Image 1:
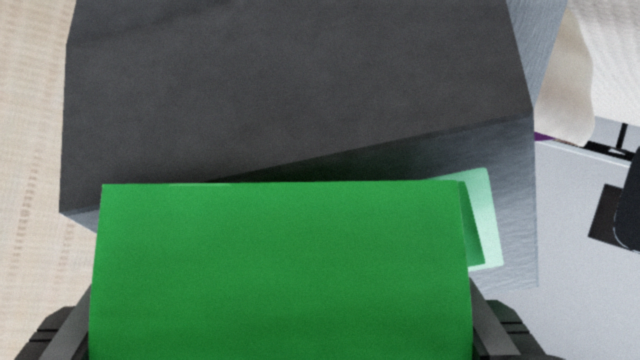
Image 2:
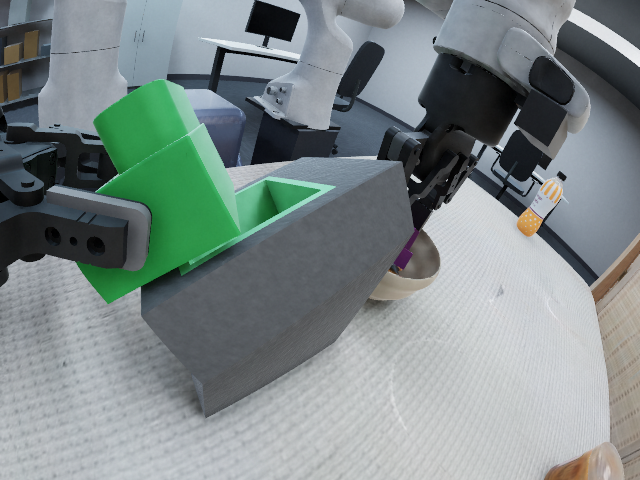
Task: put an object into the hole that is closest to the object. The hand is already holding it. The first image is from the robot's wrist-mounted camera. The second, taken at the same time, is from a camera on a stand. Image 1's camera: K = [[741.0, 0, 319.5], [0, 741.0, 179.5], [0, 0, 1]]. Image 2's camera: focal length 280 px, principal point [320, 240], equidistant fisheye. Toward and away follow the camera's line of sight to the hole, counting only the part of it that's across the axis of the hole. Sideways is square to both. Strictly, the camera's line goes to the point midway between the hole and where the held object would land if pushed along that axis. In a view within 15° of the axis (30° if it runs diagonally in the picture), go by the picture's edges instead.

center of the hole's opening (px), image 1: [349, 252]
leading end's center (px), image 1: [283, 248]
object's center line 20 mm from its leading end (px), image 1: [283, 341]
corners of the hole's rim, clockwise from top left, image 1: [175, 238], [464, 180], [486, 263], [270, 301]
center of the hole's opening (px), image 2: [236, 211]
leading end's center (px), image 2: [175, 234]
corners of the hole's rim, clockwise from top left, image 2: [174, 228], [265, 179], [322, 189], [190, 265]
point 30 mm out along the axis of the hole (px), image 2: [212, 156]
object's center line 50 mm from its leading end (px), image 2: [119, 136]
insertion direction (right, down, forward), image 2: [0.29, 0.83, 0.47]
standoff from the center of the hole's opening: 7.0 mm
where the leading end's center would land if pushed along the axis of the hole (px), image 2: [183, 247]
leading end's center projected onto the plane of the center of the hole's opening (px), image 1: [280, 217]
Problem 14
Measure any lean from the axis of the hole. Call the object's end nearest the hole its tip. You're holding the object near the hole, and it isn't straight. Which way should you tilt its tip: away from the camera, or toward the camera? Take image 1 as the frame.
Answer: toward
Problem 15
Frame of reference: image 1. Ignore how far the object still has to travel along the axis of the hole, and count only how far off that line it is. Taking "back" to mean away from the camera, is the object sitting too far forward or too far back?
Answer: too far forward
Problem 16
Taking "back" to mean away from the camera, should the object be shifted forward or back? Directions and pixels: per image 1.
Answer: back
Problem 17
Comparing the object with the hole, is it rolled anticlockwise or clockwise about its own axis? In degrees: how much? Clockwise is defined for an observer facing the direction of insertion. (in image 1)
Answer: clockwise, 17.6 degrees
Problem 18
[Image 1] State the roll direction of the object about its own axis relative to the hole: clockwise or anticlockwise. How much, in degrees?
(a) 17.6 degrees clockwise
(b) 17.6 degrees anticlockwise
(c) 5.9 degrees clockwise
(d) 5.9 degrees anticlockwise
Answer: a
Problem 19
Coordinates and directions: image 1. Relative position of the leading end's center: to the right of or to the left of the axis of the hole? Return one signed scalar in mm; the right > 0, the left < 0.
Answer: -15.1
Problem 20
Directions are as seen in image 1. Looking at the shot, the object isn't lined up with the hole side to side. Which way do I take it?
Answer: Right
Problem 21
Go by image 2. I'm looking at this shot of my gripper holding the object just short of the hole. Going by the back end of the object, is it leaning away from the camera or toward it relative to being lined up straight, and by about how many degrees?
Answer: Toward the camera, 3.8°
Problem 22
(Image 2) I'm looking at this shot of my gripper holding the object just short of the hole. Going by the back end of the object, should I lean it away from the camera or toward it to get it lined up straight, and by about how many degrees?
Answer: Away from the camera, 3.8°
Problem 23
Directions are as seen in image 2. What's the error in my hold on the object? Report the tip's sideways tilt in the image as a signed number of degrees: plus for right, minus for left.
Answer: 3.6°
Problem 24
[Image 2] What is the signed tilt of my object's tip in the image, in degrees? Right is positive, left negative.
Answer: 3.6°
